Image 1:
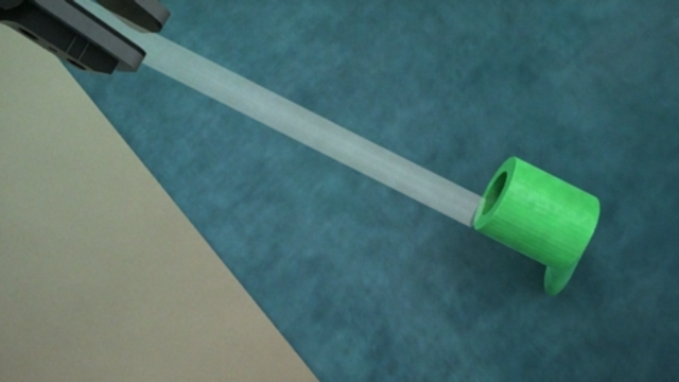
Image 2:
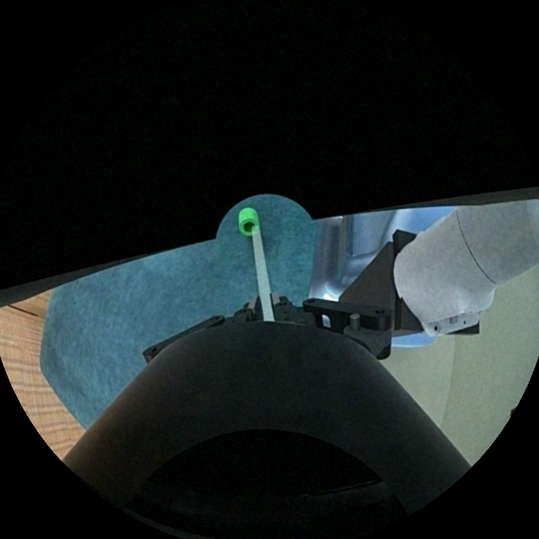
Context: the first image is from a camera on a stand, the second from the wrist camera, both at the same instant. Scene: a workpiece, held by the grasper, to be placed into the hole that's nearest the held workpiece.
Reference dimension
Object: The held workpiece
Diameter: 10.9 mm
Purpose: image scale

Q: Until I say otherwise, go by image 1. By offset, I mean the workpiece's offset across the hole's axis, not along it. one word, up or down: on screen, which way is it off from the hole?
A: down
